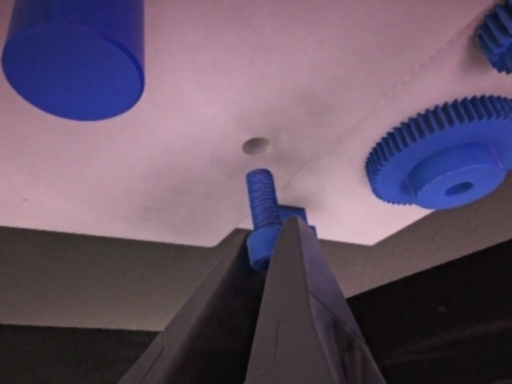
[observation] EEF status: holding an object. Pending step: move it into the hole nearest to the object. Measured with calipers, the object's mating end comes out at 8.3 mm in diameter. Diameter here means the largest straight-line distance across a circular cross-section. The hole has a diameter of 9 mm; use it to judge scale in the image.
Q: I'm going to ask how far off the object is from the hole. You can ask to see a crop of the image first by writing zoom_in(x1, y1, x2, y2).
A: zoom_in(140, 110, 340, 310)
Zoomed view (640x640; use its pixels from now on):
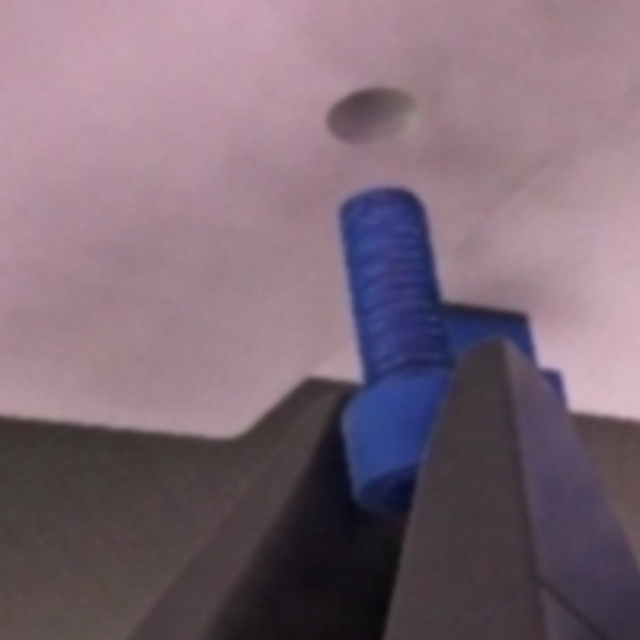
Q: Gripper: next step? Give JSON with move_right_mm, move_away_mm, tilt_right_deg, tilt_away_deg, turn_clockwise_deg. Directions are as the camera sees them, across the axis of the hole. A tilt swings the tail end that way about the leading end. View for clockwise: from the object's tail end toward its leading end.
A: {"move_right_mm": 0.7, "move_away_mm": -2.4, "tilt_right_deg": -1, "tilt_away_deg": 0, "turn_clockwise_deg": 0}
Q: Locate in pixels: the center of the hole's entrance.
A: (373, 118)
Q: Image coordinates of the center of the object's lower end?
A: (381, 210)
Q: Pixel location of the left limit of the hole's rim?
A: (327, 126)
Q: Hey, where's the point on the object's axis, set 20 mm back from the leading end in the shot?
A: (415, 400)
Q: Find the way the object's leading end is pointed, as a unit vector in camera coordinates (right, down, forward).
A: [-0.15, -0.85, 0.50]
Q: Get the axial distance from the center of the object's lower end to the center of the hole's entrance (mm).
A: 9.1 mm
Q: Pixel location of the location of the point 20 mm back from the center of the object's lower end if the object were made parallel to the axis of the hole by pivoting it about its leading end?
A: (413, 401)
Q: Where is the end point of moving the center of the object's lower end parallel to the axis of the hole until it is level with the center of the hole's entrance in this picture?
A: (368, 133)
